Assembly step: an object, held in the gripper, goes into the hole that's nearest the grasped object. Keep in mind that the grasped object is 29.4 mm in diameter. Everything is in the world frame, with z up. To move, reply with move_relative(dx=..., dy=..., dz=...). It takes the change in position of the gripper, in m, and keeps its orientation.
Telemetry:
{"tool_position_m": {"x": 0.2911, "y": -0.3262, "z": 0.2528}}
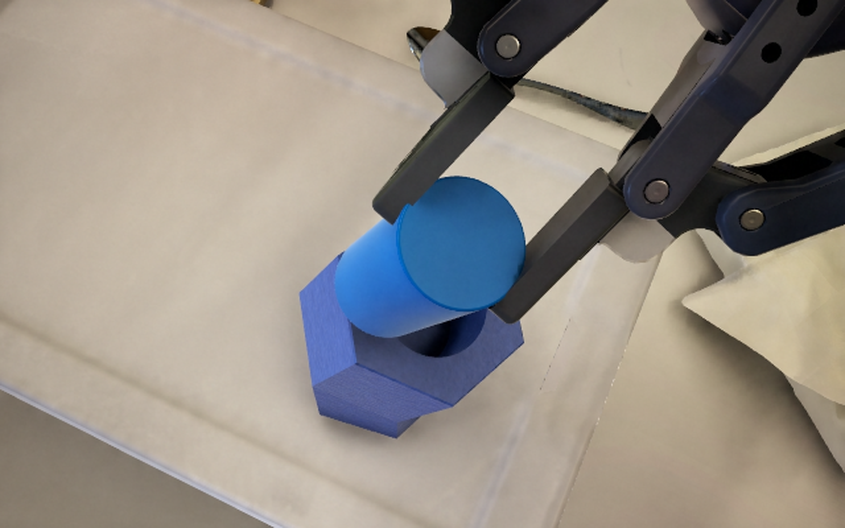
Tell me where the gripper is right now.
{"x": 0.2911, "y": -0.3262, "z": 0.2528}
